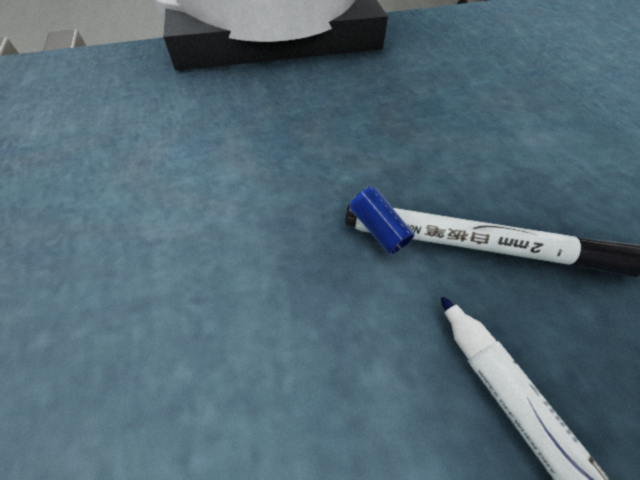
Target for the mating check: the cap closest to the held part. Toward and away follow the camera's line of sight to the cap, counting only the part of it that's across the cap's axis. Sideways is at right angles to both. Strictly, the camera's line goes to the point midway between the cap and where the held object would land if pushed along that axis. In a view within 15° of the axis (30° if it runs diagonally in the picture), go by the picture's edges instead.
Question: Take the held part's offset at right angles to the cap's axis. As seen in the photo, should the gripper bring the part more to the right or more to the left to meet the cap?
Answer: It should bring it more to the right.

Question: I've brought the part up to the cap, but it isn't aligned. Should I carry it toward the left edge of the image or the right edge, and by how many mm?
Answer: The right edge, 2 mm

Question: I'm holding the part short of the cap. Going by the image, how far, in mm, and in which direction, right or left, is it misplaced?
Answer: 2 mm, left

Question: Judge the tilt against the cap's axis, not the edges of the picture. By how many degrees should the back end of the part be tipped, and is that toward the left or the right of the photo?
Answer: 3°, toward the right.

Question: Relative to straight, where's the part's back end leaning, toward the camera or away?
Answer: It's leaning toward the camera.
